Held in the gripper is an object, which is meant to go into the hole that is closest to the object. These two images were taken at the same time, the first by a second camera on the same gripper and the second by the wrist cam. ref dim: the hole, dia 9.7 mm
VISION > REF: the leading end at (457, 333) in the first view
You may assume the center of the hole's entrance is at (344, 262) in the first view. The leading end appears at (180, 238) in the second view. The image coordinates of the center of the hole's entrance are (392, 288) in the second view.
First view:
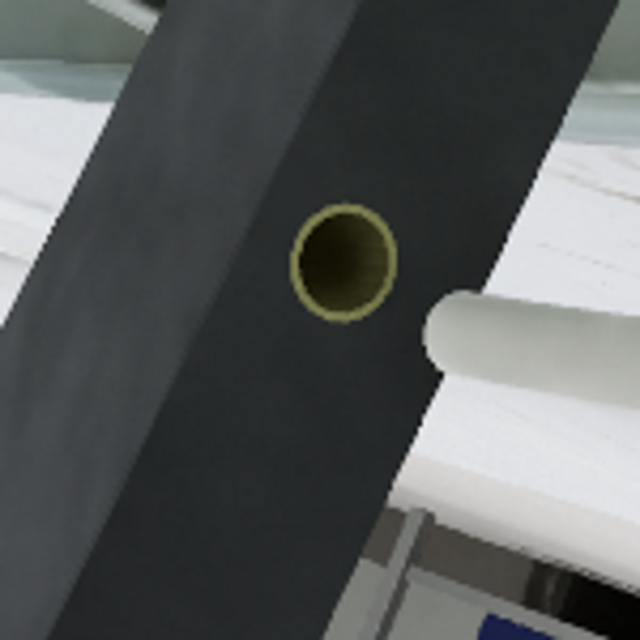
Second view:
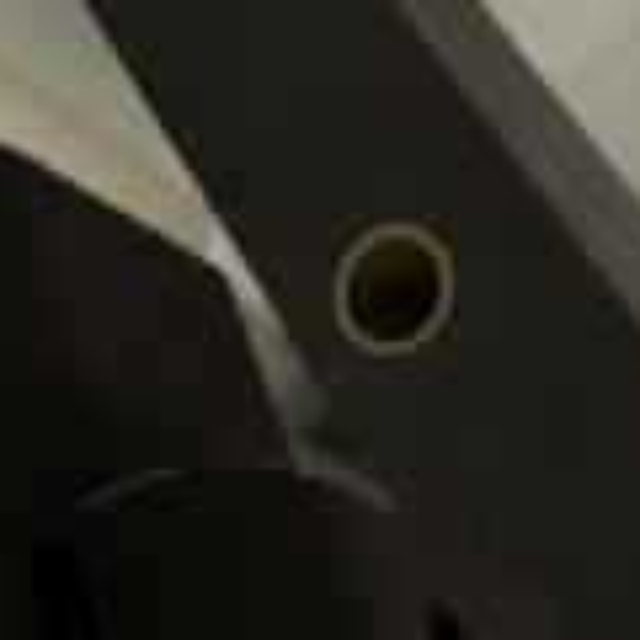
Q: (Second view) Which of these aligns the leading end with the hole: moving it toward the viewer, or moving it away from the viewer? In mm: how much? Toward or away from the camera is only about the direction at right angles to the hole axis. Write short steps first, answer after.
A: The second view: leading end at (180, 238), hole at (392, 288)
The first view: leading end at (457, 333), hole at (344, 262)
Let g be the gap along the axis, d the offset away from the second view's camera, and s the offset downward in the second view
s ≈ 6.0 mm
In the second view it looks 15.5 mm out along the axis: 0.59 g + 0.81 d - 0.02 s = 15.5
In the first view it looks 4.0 mm across the axis (down is positive): -1.0 d + 0.09 s = 4.0
Solving: g = 31.2 mm, d = -3.5 mm
=> Away, 3.5 mm
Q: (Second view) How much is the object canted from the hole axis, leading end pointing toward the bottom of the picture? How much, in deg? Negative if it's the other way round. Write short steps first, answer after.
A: Leading end at (180, 238)
10 mm back along its center line: (106, 188)
If it were straight, that would be at (107, 192)
The difference has a component of 2.4 px toward the top of the picture
At about 13.03 px/mm, that's 2.4 / 13.03 = 0.2 mm
Its back end leans asin(0.2 / 10) = 1° that way, so its leading end points toward the bottom of the picture
=> 1
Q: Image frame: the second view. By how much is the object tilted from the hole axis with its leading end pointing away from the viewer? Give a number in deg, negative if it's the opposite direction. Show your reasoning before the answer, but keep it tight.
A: If it were straight, the object would be seen about 40° from end-on
It's seen about 41° from end-on
Its back end leans 41 - 40 = 1° away from the viewer, so its leading end points toward the viewer
=> -1
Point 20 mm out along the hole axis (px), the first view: (453, 283)
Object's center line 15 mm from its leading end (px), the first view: (560, 350)
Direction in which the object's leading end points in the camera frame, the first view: [-0.66, -0.09, 0.75]
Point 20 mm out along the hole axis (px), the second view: (266, 204)
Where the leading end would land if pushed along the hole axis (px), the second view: (388, 369)
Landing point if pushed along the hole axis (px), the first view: (283, 295)
